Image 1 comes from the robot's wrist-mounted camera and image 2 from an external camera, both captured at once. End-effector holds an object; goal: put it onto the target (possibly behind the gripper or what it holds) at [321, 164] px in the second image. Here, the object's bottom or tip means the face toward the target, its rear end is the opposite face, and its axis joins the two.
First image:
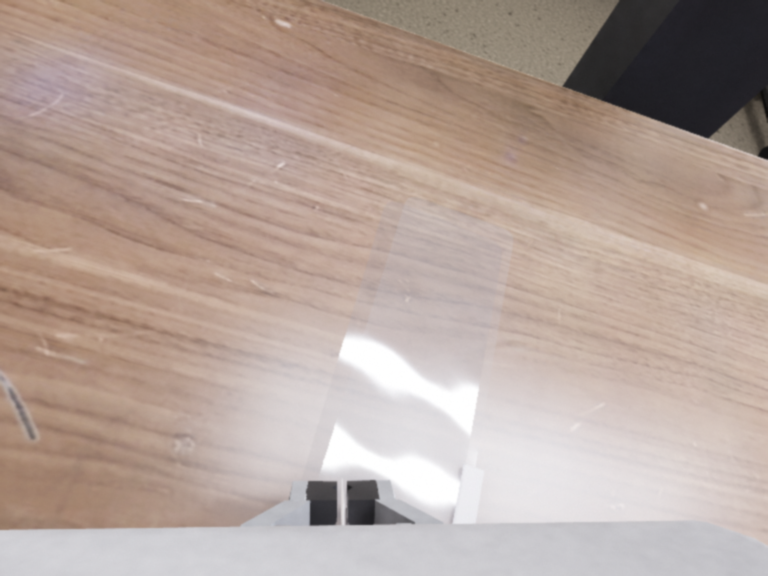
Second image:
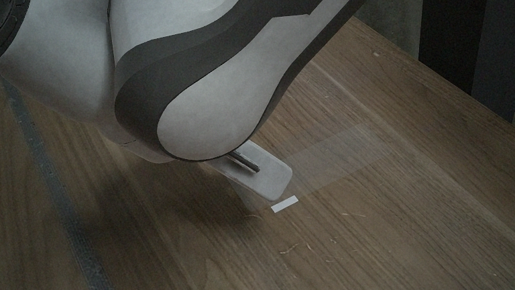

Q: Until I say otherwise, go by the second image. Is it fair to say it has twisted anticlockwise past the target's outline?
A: Yes
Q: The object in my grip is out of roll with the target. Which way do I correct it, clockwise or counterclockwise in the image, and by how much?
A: Clockwise, by 2°.
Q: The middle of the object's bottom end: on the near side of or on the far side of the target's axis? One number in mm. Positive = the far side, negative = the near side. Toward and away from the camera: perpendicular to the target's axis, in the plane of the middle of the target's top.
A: -2.1
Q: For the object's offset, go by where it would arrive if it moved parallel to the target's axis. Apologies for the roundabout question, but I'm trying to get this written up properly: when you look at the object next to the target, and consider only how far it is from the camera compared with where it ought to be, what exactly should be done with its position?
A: Move it farther from the camera
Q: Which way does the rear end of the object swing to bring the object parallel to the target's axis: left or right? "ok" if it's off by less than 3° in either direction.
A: ok
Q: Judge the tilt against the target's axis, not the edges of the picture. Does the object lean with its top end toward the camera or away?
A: toward
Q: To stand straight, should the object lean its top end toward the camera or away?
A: away
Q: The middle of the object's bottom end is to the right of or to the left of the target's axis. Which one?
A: left
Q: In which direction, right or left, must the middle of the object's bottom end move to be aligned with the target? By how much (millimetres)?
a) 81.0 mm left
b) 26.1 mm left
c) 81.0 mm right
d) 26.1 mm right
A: d
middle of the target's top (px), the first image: (434, 342)
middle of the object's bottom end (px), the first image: (409, 376)
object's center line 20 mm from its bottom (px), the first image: (428, 366)
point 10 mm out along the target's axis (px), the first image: (441, 334)
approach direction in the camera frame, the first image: [-0.22, 0.45, 0.87]
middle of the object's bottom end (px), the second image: (297, 159)
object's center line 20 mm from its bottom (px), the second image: (295, 148)
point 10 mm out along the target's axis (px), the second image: (321, 158)
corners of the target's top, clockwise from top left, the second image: (247, 175), (362, 121), (396, 153), (274, 213)
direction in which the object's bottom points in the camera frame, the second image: [0.15, 0.61, 0.78]
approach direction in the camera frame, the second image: [0.14, 0.71, 0.69]
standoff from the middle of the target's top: 13.3 mm
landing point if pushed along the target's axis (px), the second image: (298, 167)
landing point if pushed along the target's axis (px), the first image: (401, 386)
